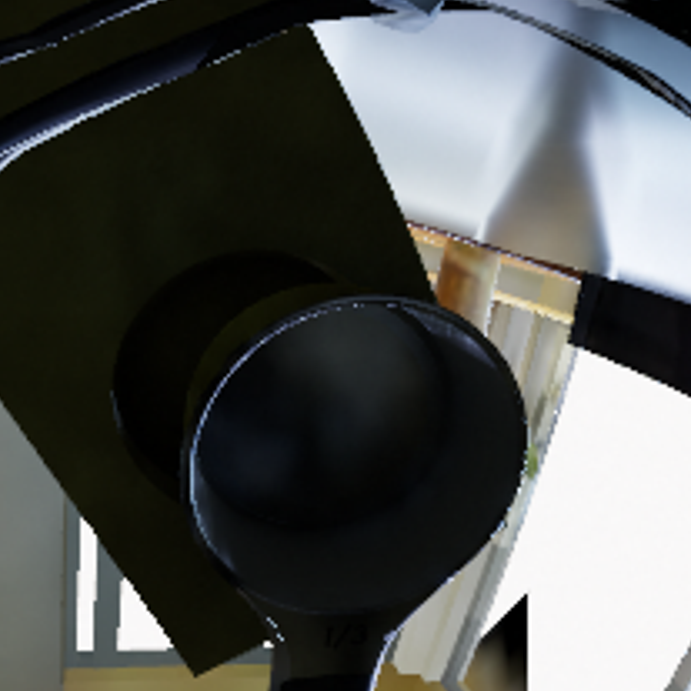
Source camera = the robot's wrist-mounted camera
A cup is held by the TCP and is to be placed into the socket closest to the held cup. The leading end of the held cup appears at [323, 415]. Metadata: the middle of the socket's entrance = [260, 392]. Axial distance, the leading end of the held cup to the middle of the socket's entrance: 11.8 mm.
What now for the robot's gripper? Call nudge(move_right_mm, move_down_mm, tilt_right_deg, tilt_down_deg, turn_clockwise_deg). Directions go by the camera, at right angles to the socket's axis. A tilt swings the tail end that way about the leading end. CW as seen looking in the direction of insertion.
nudge(-10.8, -1.8, 0, -5, 0)

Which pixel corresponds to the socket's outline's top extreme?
[264, 249]

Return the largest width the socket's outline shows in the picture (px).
287 px

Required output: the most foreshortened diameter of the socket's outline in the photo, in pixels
269 px

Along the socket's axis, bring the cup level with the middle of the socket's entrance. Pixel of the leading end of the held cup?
[308, 400]
